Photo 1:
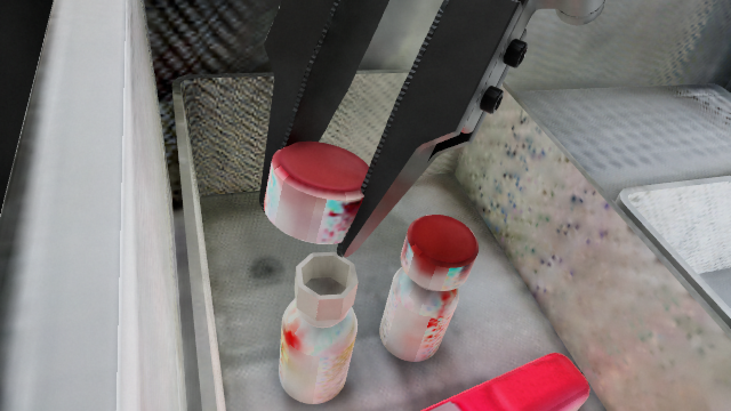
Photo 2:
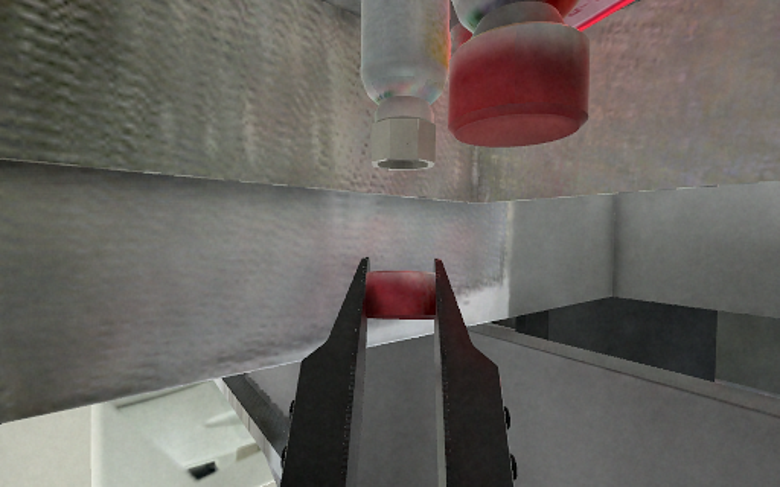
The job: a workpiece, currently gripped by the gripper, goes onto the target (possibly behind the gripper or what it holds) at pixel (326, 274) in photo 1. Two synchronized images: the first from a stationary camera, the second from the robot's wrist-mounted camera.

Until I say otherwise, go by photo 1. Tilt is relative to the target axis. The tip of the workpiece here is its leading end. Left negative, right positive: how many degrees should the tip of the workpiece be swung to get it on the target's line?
6°
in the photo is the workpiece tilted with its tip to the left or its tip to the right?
left
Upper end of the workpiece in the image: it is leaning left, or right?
right
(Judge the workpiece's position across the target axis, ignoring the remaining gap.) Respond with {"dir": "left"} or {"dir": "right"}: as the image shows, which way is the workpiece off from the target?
{"dir": "left"}
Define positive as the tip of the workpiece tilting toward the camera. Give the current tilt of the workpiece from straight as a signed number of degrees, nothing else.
10
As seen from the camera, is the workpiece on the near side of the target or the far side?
near
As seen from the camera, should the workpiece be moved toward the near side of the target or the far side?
far
